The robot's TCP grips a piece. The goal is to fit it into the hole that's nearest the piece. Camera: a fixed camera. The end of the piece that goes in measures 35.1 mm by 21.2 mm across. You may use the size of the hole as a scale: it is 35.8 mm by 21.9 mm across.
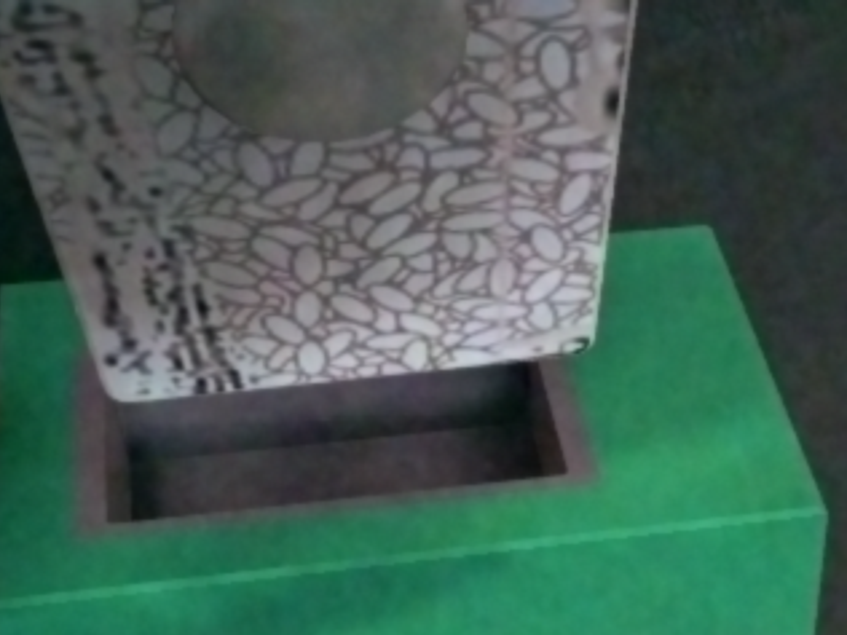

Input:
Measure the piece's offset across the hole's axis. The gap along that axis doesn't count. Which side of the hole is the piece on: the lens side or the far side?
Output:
the lens side

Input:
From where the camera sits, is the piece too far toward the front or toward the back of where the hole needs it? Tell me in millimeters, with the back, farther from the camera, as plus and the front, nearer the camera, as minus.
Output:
-3.6 mm

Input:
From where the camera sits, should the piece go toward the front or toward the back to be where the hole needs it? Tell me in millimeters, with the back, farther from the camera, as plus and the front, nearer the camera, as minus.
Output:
+3.6 mm

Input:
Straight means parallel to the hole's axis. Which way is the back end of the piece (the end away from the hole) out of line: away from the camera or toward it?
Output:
Toward it

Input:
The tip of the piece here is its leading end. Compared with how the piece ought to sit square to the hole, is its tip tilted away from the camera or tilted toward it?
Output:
Away from the camera

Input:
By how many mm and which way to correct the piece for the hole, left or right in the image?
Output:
2.1 mm left

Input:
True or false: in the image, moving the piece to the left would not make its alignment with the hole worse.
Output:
True
